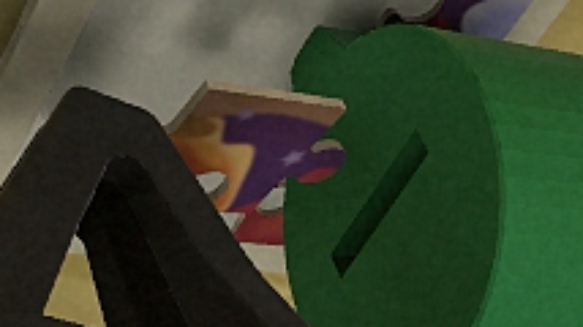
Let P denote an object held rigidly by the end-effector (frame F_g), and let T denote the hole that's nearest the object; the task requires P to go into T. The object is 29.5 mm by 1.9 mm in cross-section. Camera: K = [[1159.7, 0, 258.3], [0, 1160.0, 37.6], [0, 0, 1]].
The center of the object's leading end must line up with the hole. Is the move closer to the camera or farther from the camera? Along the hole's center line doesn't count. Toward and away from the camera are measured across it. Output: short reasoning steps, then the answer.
Leading end at (338, 163), hole at (377, 206)
Gap along the axis ≈ 6.6 mm
Pushed straight in, it lands at (368, 166)
Its miss has a component of 11.8 px farther from the camera
Scale that way ≈ 3.24 px/mm
Offset = 11.8 / 3.24 = 3.6 mm
Answer: Closer
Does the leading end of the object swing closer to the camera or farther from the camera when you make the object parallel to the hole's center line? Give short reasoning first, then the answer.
Leading end at (338, 163)
30 mm back along its center line: (206, 150)
If it were straight, that would be at (188, 148)
The difference has a component of 15.7 px closer to the camera
At about 2.74 px/mm, that's 15.7 / 2.74 = 5.7 mm
Its back end leans asin(5.7 / 30) = 11° that way, so its leading end points farther from the camera
Answer: Closer
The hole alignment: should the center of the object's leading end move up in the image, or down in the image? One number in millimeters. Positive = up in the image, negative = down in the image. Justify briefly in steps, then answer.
Leading end at (338, 163), hole at (377, 206)
Gap along the axis ≈ 6.6 mm
Pushed straight in, it lands at (368, 166)
Its miss has a component of 38.5 px up in the image
Scale that way ≈ 5.6 px/mm
Offset = 38.5 / 5.6 = 6.9 mm
Answer: -6.9
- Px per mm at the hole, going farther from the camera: 3.3
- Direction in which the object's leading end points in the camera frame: [0.75, 0.14, 0.64]
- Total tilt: 11°
